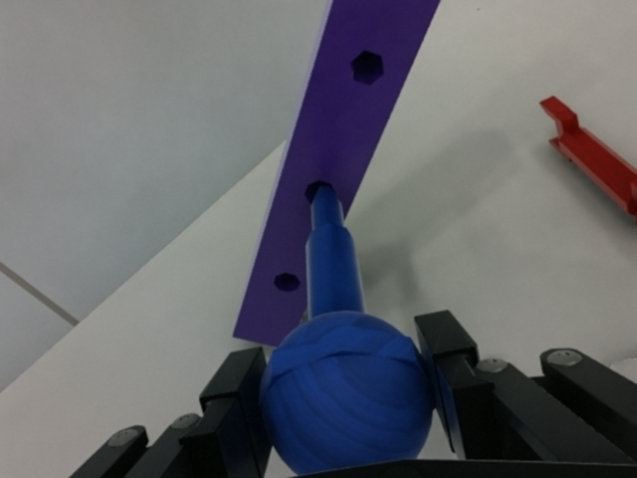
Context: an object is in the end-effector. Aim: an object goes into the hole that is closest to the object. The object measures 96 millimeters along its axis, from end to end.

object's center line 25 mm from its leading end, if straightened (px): [321, 237]
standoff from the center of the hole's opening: 4 mm
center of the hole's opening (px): [320, 193]
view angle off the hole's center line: 34 degrees
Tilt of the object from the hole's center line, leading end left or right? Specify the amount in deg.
5 degrees left
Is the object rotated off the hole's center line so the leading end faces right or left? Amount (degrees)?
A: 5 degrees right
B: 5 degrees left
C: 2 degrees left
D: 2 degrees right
B
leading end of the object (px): [324, 190]
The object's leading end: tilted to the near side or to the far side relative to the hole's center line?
far side
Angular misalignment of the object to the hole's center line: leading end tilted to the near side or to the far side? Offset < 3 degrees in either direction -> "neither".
neither
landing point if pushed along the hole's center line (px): [325, 183]
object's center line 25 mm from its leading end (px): [329, 235]
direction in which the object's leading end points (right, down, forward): [-0.04, -0.60, 0.80]
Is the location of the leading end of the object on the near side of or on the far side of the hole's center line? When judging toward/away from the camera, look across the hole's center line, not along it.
near side
